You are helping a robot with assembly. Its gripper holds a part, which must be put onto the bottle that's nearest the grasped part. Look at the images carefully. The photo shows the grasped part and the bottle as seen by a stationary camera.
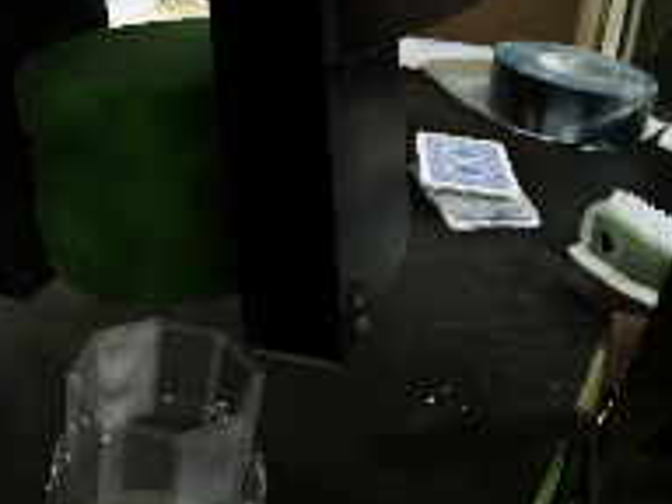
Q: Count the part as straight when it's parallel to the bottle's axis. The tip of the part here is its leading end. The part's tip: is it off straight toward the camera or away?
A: Toward, by 2°.

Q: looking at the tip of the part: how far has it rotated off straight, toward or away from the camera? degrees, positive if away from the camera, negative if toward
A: -2°

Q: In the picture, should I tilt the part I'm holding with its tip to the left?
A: Yes
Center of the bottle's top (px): (167, 375)
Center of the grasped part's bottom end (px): (183, 232)
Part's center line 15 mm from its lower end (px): (165, 75)
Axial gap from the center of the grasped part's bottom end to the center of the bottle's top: 17.4 mm
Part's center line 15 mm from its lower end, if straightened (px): (200, 78)
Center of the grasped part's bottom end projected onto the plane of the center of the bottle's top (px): (169, 377)
